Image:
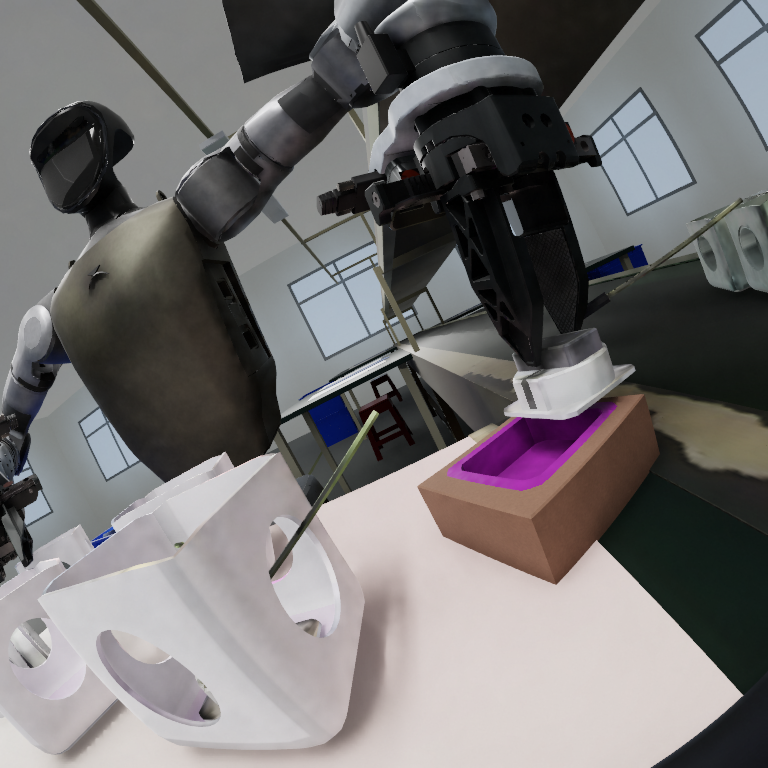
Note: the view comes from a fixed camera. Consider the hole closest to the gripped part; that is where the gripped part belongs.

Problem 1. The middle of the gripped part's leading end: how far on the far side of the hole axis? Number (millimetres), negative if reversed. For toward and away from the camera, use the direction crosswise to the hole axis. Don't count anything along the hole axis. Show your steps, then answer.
Leading end at (570, 395), hole at (530, 440)
Gap along the axis ≈ 6.3 mm
Pushed straight in, it lands at (575, 407)
Its miss has a component of 13.4 px farther from the camera
Scale that way ≈ 0.83 px/mm
Offset = 13.4 / 0.83 = 16.1 mm
So: +16.1
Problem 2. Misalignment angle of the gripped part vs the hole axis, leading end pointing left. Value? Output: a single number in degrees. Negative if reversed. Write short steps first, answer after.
Leading end at (570, 395)
30 mm back along its center line: (549, 332)
If it were straight, that would be at (546, 333)
The difference has a component of 3.6 px right
At about 2.22 px/mm, that's 3.6 / 2.22 = 1.6 mm
Its top leans asin(1.6 / 30) = 3° that way, so its leading end points left
So: +3
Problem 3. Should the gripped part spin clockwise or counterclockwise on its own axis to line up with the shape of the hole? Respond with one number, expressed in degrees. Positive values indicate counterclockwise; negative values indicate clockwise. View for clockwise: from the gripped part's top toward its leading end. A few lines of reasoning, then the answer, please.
Across its leading end, its midline runs from (532, 421) to (602, 372)
Matched to the hole, that would run from (536, 421) to (598, 373)
So it's rolled about 6° clockwise
So: +6
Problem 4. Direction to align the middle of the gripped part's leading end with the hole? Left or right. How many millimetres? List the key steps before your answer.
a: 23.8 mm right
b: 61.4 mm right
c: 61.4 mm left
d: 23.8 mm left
Leading end at (570, 395), hole at (530, 440)
Gap along the axis ≈ 6.3 mm
Pushed straight in, it lands at (575, 407)
Its miss has a component of 53.2 px right
Scale that way ≈ 2.24 px/mm
Offset = 53.2 / 2.24 = 23.8 mm
So: d
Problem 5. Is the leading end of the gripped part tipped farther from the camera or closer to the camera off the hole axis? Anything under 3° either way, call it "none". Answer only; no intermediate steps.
none
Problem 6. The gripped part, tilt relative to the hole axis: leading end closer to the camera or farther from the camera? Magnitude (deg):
1° closer
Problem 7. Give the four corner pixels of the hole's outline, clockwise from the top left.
(454, 469), (529, 412), (607, 407), (532, 482)
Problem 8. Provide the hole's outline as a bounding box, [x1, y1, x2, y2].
[454, 407, 607, 482]
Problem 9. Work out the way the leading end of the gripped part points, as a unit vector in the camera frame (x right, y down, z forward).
[0.40, 0.91, 0.10]
